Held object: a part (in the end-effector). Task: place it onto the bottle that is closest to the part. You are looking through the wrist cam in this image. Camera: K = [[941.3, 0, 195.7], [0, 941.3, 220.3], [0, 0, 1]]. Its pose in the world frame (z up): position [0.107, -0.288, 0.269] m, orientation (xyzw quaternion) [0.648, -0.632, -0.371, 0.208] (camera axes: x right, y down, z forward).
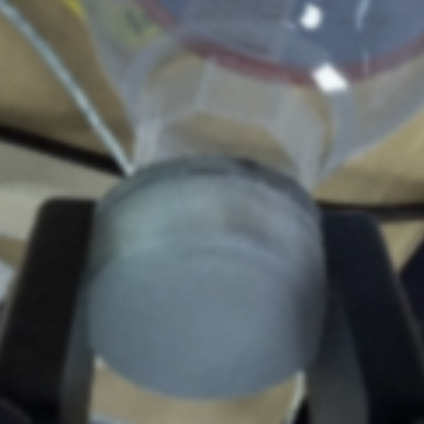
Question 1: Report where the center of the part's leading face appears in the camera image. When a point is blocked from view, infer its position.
(206, 249)

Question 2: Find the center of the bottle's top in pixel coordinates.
(220, 176)

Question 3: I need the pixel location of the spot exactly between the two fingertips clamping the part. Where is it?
(204, 277)

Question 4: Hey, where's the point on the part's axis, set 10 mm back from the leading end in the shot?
(207, 311)

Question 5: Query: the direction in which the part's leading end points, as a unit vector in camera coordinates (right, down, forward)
[0.00, -0.67, 0.74]

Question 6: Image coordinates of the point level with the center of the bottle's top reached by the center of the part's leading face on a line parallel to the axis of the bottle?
(221, 194)

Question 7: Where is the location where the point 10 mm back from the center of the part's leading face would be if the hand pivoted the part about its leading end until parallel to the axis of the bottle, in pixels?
(187, 316)

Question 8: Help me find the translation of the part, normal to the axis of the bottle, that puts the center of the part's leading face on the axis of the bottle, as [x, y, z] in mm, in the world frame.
[3.3, -0.1, 0.0]

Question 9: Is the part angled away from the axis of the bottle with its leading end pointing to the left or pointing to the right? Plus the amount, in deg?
11° left

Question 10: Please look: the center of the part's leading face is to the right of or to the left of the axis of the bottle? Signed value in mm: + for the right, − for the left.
+0.7

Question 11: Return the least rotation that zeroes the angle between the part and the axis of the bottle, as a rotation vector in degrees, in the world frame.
[-13, -6, 0]

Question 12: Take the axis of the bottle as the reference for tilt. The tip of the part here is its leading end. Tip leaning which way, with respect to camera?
Away from the camera.

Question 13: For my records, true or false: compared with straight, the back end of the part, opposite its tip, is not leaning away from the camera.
True

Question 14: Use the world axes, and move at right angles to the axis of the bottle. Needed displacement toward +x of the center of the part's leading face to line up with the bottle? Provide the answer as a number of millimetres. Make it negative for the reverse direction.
+3.3

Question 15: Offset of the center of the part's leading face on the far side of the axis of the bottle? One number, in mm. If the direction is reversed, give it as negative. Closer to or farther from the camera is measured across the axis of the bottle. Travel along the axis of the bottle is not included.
+3.3
